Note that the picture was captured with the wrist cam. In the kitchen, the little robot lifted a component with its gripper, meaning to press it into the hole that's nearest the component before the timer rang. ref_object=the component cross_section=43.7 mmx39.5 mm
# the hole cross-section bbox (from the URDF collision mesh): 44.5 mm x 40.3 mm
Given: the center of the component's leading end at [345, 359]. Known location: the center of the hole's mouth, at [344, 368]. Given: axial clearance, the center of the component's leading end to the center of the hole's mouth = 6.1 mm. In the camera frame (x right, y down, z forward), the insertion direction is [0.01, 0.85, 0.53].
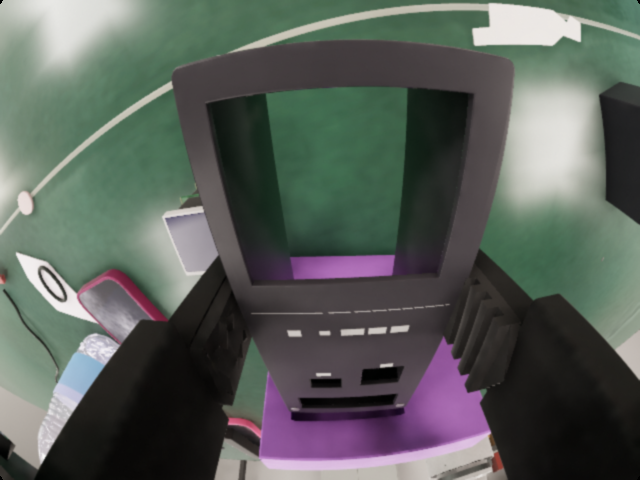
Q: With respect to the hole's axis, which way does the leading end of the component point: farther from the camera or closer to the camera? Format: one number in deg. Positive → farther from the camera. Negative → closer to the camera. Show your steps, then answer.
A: If it were straight, the component would be seen about 33° from end-on
It's seen about 29° from end-on
Its rear end leans 33 - 29 = 4° closer to the camera, so its leading end points farther from the camera
So: 4
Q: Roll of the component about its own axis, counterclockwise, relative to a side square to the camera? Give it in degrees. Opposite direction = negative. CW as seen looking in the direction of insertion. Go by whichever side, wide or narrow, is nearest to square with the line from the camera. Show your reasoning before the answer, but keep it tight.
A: Across its leading end, its midline runs from [293, 359] to [397, 355]
Square to the camera, that would run from [294, 357] to [397, 357]
So it's rolled about 3° counterclockwise
So: 3
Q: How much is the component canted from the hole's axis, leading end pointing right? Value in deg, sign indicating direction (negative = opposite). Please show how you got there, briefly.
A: Leading end at [345, 359]
50 mm back along its center line: [346, 259]
If it were straight, that would be at [356, 250]
The difference has a component of 9.1 px left
At about 3.99 px/mm, that's 9.1 / 3.99 = 2.3 mm
Its rear end leans asin(2.3 / 50) = 3° that way, so its leading end points right
So: 3
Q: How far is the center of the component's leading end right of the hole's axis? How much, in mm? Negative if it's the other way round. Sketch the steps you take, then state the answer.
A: Leading end at [345, 359], hole at [344, 368]
Gap along the axis ≈ 6.1 mm
Pushed straight in, it lands at [344, 367]
Its miss has a component of 0.3 px left
Scale that way ≈ 2.54 px/mm
Offset = 0.3 / 2.54 = 0.1 mm
So: -0.1
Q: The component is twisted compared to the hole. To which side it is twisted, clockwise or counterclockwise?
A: Clockwise
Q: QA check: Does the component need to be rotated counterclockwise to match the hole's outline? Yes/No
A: Yes
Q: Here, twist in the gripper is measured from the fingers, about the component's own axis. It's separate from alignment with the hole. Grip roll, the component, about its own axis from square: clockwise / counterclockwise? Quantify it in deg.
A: 1° clockwise
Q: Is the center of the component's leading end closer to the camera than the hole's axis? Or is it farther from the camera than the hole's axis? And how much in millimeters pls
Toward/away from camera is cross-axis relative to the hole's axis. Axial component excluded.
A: 0.5 mm farther
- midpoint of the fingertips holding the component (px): [345, 256]
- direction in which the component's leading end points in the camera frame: [0.07, 0.80, 0.59]
